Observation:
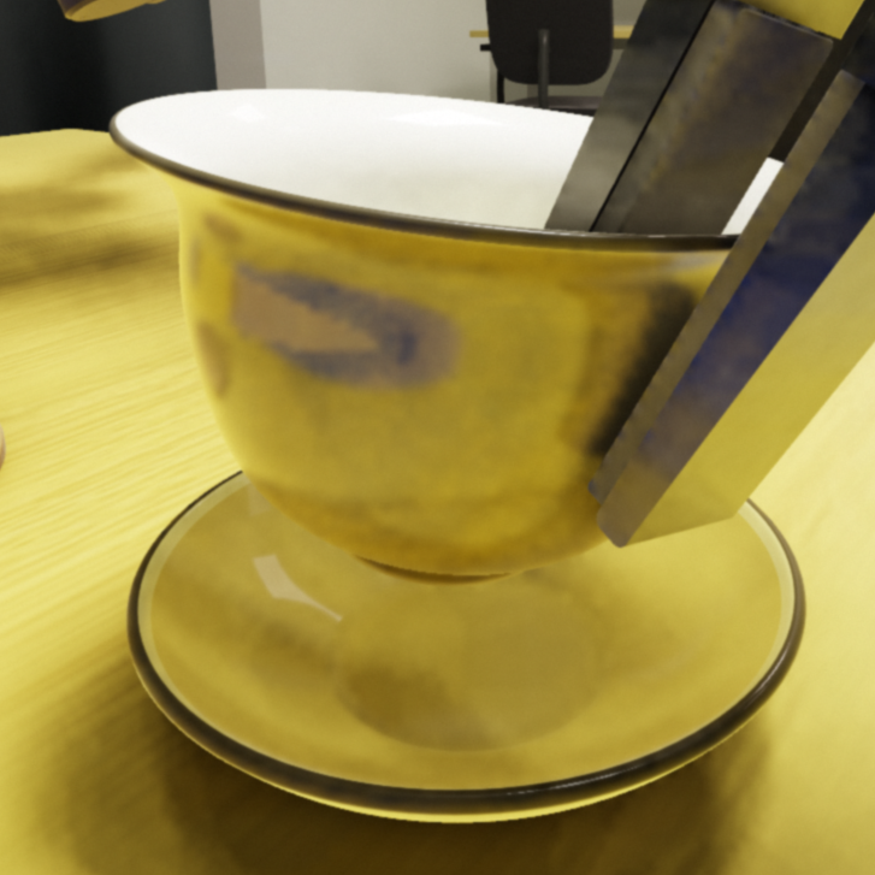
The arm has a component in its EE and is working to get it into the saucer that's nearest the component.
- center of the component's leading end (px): [438, 519]
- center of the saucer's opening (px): [464, 547]
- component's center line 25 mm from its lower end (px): [456, 360]
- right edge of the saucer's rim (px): [770, 537]
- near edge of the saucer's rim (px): [476, 785]
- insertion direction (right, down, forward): [0.02, 0.96, 0.27]
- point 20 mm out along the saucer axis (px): [461, 421]
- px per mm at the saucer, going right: 6.8
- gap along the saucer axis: 4.3 mm
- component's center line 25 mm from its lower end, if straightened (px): [433, 358]
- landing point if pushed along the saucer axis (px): [439, 545]
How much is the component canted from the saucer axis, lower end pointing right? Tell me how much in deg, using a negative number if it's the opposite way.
-7
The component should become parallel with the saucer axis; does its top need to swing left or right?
left
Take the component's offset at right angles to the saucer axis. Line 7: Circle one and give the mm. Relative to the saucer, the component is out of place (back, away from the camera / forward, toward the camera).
Back, away from the camera, 0.7 mm
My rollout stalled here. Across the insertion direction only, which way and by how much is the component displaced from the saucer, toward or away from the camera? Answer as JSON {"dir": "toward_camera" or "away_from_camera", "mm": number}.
{"dir": "away_from_camera", "mm": 0.7}
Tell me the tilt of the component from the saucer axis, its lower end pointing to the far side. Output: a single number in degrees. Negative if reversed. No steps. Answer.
1
